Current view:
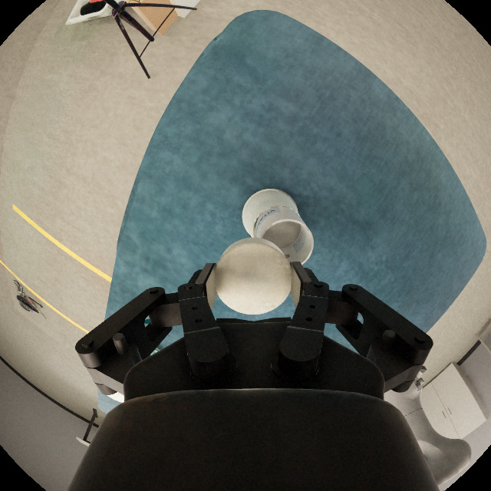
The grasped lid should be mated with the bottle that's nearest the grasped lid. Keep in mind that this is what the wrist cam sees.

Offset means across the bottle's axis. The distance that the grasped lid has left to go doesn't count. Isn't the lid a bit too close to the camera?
No

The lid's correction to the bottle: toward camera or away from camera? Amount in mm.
Toward camera, 2.6 mm.

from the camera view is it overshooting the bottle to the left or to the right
to the left

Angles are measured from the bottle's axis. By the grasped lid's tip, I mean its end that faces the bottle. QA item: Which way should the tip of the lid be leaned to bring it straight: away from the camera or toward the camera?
The tip should be leaned 9° toward the camera.
